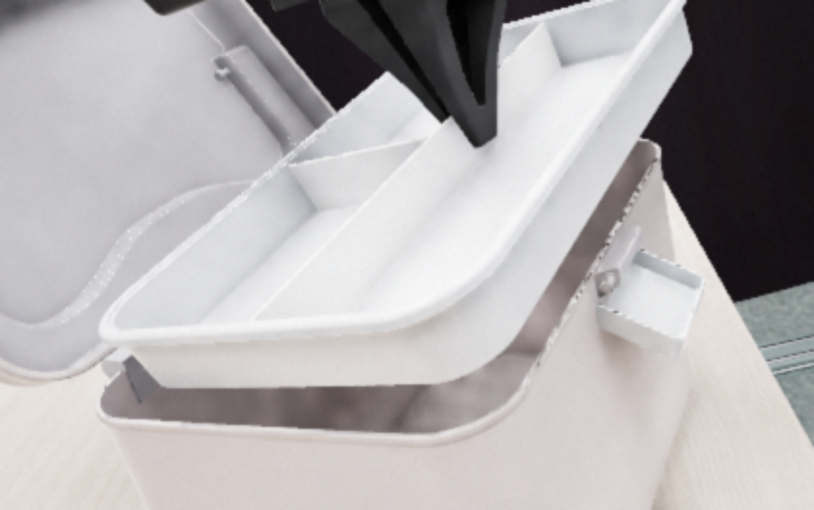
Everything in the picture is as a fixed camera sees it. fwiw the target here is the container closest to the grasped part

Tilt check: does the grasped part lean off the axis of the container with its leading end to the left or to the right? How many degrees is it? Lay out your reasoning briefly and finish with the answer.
Leading end at [456, 193]
20 mm back along its center line: [433, 148]
If it were straight, that would be at [443, 144]
The difference has a component of 10.6 px to the left
At about 2.71 px/mm, that's 10.6 / 2.71 = 3.9 mm
Its top leans asin(3.9 / 20) = 11° that way, so its leading end points to the right
Answer: right, 11°
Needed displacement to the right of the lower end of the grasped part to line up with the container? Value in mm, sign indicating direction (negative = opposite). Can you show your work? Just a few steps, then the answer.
Leading end at [456, 193], container at [422, 250]
Gap along the axis ≈ 24.6 mm
Pushed straight in, it lands at [471, 250]
Its miss has a component of 47.5 px to the right
Scale that way ≈ 2.58 px/mm
Offset = 47.5 / 2.58 = 18.4 mm
Answer: -18.4
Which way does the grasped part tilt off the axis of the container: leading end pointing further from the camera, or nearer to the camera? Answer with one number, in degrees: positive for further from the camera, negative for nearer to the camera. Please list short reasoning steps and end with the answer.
If it were straight, the grasped part would be seen about 69° from end-on
It's seen about 68° from end-on
Its top leans 69 - 68 = 1° nearer to the camera, so its leading end points further from the camera
Answer: 1
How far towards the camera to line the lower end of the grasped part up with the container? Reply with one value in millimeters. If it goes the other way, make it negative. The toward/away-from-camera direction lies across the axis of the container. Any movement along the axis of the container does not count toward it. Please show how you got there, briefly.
Leading end at [456, 193], container at [422, 250]
Gap along the axis ≈ 24.6 mm
Pushed straight in, it lands at [471, 250]
Its miss has a component of 13.5 px nearer to the camera
Scale that way ≈ 1.04 px/mm
Offset = 13.5 / 1.04 = 13.0 mm
Answer: -13.0
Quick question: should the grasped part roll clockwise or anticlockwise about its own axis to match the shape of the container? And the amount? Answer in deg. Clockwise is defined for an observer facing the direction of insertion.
anticlockwise, 6°
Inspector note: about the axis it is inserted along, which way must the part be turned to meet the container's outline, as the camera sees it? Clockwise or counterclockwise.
counterclockwise
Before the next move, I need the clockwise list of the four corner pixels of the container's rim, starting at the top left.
[65, 416], [389, 157], [668, 136], [489, 439]
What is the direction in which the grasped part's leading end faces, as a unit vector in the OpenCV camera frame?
[0.38, 0.85, 0.36]
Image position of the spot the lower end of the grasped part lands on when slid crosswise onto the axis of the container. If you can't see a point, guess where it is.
[406, 194]
